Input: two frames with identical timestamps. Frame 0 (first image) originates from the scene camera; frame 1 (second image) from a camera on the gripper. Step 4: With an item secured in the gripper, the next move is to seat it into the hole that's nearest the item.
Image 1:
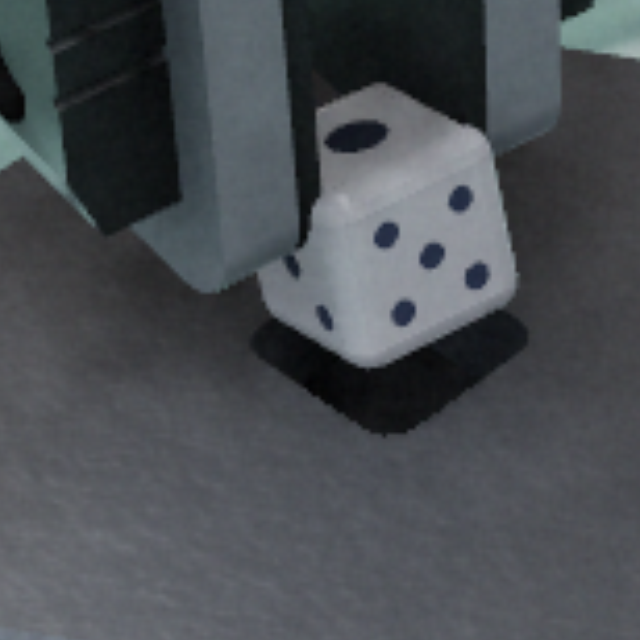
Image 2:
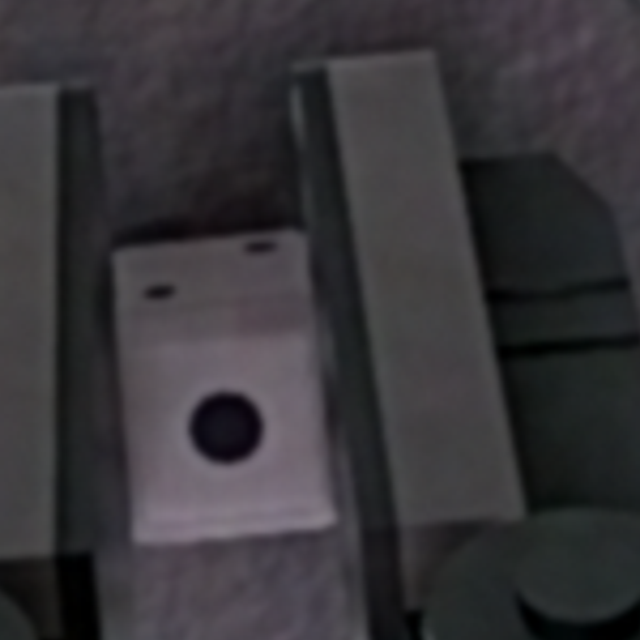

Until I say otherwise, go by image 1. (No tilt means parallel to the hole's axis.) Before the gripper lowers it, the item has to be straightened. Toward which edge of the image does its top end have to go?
Right

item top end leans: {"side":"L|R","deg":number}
{"side":"L","deg":8.5}

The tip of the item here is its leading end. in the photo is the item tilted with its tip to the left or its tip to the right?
right

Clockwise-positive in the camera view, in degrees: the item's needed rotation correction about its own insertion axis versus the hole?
-9.7°

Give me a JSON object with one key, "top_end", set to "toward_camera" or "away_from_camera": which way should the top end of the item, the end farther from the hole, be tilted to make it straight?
{"top_end": "toward_camera"}

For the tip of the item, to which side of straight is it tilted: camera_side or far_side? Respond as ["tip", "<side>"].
["tip", "camera_side"]

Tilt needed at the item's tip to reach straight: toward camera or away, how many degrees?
Away, 13.8°
